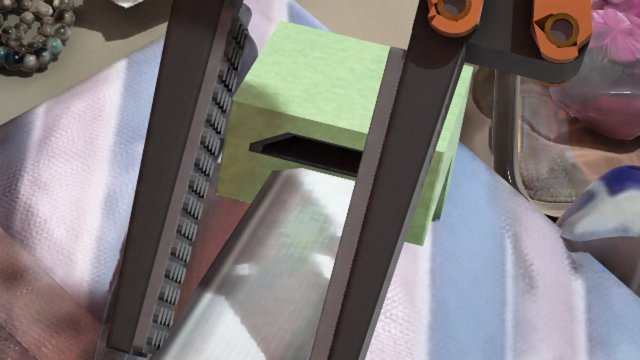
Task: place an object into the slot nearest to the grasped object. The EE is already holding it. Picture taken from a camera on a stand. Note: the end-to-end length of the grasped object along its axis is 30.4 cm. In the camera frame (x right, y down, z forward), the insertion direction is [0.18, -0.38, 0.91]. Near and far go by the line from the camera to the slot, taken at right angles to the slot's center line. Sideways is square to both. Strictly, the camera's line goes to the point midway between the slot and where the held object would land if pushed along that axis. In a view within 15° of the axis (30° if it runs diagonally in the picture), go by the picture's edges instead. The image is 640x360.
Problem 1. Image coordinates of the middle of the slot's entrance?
(332, 157)
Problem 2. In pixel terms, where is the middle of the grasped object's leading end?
(338, 183)
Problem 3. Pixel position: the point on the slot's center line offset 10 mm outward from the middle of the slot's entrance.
(324, 173)
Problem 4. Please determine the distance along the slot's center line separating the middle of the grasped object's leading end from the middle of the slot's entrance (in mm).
13.7
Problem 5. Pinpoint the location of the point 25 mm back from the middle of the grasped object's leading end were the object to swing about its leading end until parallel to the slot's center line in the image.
(318, 227)
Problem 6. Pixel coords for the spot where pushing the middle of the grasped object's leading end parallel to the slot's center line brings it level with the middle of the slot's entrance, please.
(348, 161)
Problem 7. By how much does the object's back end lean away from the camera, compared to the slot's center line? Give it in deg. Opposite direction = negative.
-6
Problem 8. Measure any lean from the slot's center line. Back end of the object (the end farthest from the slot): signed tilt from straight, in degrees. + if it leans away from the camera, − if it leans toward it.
-6°
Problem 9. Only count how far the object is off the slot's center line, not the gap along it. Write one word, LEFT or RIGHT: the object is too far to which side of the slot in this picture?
RIGHT
